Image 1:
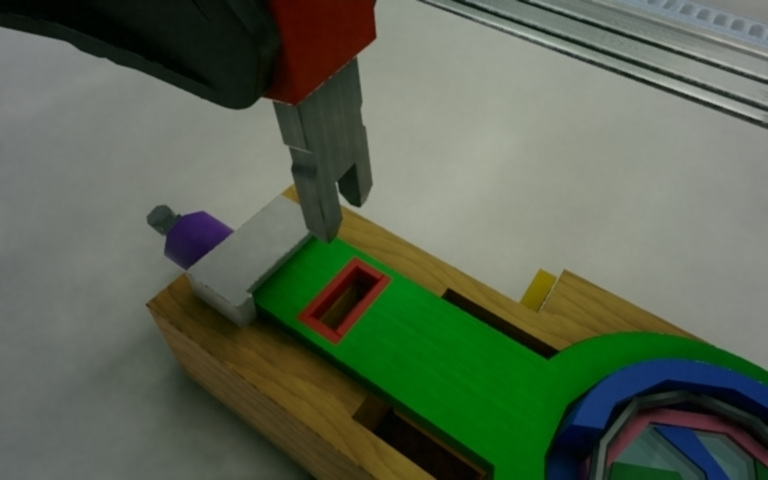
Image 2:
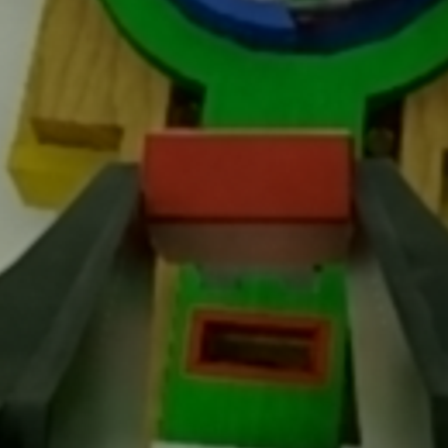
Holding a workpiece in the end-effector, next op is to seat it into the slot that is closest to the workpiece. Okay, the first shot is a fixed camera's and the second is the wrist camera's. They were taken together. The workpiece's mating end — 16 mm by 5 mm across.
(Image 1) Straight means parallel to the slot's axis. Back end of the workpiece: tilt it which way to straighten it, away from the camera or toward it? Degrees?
Toward the camera, 4°
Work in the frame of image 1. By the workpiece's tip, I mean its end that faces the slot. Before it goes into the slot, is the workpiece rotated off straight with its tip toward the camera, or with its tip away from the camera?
It's rotated with its tip toward the camera.
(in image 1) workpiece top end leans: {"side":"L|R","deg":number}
{"side":"L","deg":8}
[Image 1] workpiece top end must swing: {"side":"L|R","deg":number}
{"side":"R","deg":8}
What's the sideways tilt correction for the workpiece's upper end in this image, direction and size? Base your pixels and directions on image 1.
Right, 8°
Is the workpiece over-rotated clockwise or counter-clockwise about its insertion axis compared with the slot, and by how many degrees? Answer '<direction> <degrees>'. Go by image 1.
counter-clockwise 5
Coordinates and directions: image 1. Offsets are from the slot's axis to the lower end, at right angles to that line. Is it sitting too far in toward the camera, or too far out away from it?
Too far in toward the camera
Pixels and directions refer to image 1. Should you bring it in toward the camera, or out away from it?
Out away from it
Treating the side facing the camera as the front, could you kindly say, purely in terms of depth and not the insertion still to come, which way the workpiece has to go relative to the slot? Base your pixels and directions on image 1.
Toward the back
